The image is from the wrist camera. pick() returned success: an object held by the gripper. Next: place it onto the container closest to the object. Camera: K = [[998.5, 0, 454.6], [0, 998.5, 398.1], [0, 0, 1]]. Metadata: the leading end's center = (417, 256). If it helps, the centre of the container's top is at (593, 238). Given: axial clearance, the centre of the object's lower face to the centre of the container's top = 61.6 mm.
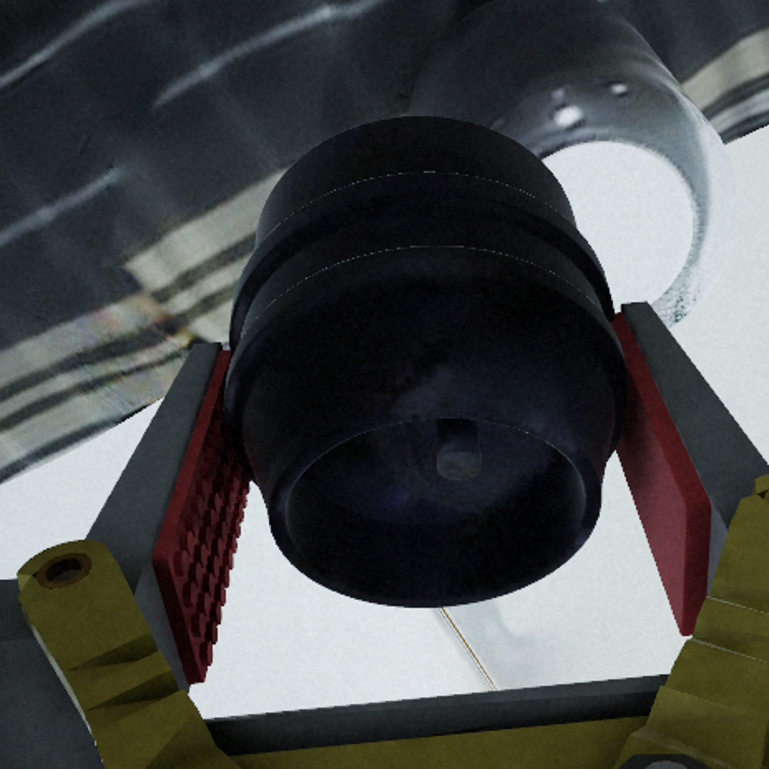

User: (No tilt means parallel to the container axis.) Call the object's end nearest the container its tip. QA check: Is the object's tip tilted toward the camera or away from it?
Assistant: The tip is tilted 13.0° toward the camera.

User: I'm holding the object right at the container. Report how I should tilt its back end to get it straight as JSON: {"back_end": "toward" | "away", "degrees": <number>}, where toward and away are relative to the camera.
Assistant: {"back_end": "toward", "degrees": 13.0}

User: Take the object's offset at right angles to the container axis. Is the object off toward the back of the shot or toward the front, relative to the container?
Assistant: Toward the front

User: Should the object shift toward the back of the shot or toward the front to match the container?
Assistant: Toward the back
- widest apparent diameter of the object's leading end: 321 px
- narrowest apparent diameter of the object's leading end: 253 px
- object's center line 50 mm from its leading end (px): (432, 463)
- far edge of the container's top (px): (614, 346)
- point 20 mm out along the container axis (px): (607, 273)
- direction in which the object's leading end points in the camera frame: [-0.07, -0.73, 0.68]
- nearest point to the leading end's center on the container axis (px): (643, 366)
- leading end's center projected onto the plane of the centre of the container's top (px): (413, 143)
